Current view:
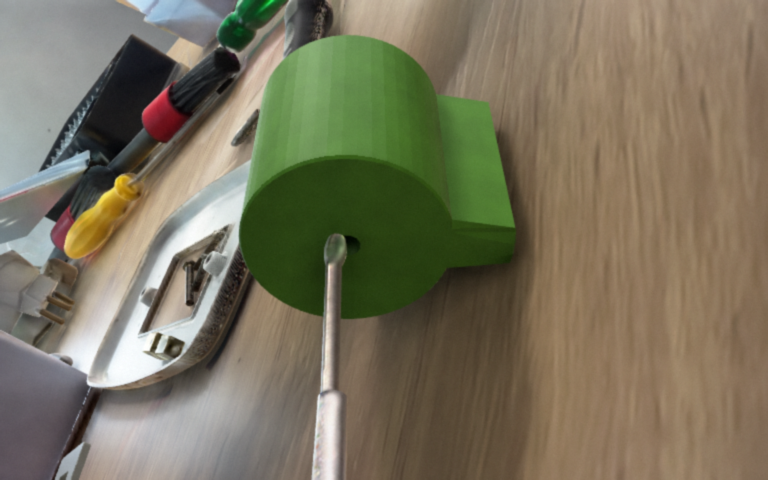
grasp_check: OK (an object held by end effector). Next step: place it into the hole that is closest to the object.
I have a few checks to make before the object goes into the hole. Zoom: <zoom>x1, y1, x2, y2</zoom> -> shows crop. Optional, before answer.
<zoom>220, 170, 440, 390</zoom>
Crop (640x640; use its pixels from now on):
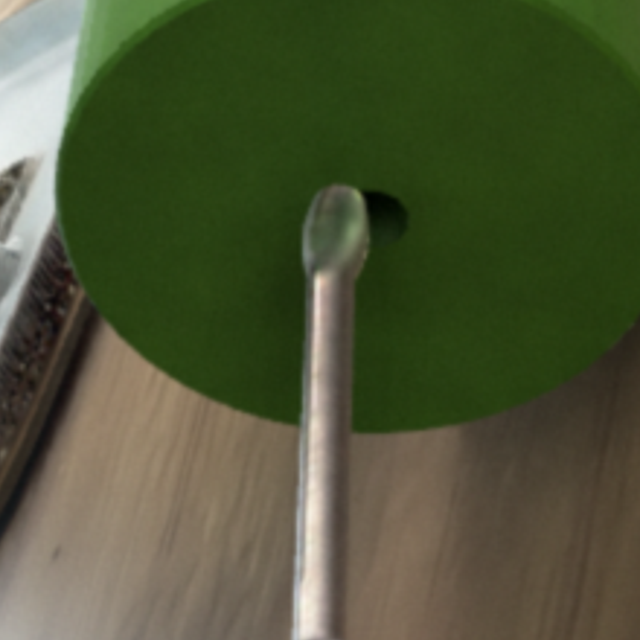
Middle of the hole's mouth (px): (369, 220)
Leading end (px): (338, 199)
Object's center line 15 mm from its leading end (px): (330, 389)
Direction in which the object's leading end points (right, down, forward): [0.00, -0.75, 0.66]
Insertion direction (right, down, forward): [-0.02, -0.65, 0.76]
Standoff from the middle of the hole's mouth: 1.0 mm
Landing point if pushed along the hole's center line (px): (338, 189)
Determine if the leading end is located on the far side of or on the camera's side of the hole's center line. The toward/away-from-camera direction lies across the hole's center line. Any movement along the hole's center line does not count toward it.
Camera's side
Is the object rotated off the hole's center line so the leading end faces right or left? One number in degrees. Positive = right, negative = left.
0.3
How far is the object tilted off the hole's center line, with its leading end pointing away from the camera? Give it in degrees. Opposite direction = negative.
-8.2
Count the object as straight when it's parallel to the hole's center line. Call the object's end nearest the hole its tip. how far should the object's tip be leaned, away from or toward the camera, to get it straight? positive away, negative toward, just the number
+8.2°
